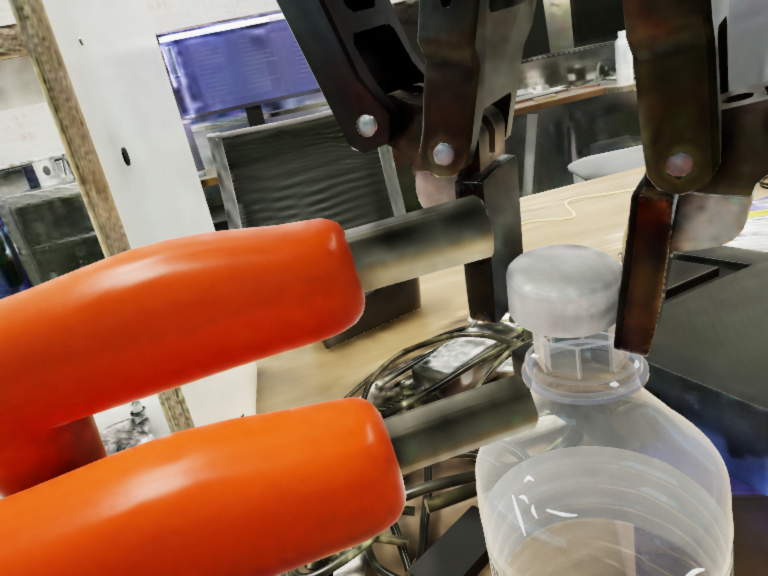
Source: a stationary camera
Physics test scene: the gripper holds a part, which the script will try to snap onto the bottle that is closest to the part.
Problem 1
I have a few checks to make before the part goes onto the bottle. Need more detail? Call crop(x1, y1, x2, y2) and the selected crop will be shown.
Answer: crop(480, 200, 670, 390)
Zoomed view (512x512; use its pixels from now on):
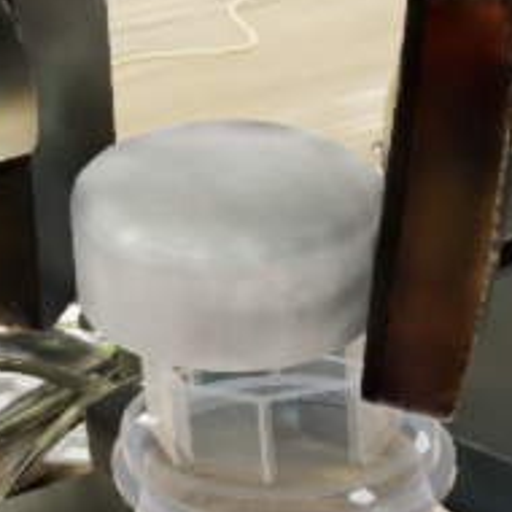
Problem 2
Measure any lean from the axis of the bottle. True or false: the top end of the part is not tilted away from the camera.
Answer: True
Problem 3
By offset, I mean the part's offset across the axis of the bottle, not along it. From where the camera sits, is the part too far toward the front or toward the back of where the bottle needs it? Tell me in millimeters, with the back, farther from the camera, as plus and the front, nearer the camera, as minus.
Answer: +3 mm
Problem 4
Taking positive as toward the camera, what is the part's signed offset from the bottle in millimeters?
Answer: -3 mm
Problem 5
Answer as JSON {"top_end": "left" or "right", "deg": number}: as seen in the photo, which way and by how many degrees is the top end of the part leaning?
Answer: {"top_end": "right", "deg": 5}
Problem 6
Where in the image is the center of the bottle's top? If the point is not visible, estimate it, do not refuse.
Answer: (266, 346)
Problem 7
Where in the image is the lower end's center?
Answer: (225, 287)
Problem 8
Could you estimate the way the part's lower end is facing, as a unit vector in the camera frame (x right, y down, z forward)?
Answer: [0.14, 0.87, 0.48]
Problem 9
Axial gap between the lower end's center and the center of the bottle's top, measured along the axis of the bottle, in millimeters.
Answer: 5 mm
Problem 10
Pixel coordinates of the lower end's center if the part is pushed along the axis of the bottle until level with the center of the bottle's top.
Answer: (230, 335)
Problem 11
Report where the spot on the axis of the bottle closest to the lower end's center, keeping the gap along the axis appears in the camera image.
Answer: (262, 297)
